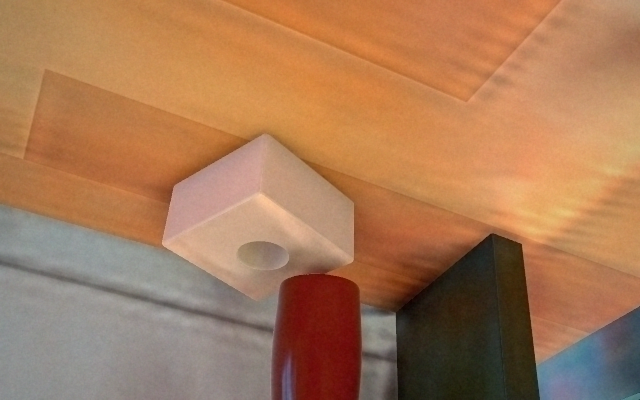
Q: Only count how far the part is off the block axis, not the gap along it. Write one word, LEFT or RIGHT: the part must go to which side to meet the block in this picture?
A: LEFT

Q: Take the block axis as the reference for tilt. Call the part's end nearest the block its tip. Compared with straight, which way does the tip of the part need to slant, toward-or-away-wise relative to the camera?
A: Away from the camera

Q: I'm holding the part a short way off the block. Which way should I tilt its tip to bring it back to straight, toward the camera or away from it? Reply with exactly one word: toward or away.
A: away

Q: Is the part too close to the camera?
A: No.
